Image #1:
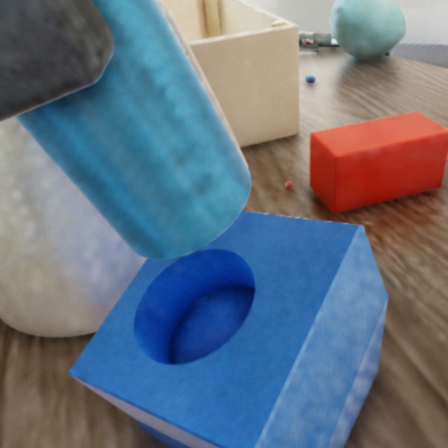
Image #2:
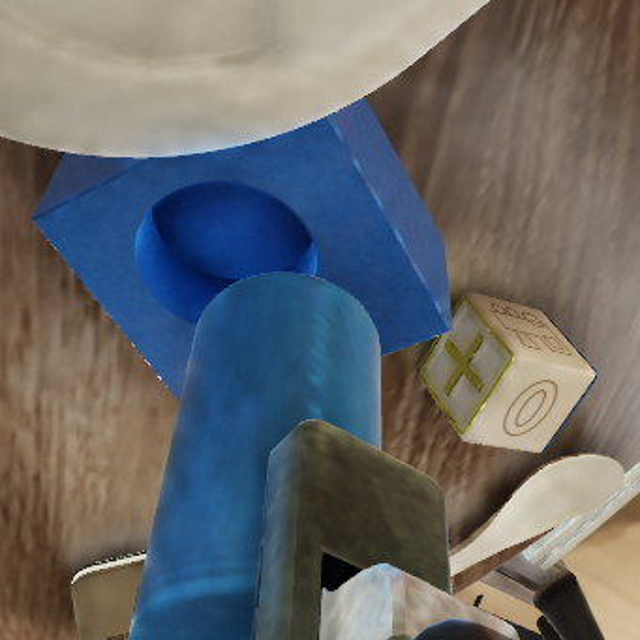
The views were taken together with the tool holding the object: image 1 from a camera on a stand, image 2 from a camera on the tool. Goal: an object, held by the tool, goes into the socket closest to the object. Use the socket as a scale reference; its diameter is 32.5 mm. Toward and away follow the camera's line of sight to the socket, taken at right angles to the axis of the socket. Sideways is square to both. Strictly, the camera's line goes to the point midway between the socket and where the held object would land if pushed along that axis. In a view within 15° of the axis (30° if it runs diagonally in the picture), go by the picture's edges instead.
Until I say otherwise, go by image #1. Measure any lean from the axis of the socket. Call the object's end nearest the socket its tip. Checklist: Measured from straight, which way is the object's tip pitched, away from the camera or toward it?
The tip is pitched 2° toward the camera.

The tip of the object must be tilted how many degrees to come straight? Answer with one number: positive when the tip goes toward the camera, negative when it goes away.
-2°
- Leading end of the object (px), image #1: [188, 206]
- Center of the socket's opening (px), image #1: [192, 302]
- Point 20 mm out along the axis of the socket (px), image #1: [148, 251]
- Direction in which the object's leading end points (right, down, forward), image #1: [0.39, 0.63, 0.67]
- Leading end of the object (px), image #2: [286, 347]
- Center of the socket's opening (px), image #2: [224, 260]
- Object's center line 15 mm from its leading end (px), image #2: [280, 409]
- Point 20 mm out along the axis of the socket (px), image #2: [210, 330]
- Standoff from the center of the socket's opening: 23 mm
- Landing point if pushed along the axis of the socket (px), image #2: [295, 263]
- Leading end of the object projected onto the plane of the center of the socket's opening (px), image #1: [234, 270]

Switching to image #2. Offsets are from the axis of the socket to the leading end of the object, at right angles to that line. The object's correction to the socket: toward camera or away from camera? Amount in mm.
Away from camera, 2 mm.

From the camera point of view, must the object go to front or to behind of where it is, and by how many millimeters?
To behind, 2 mm
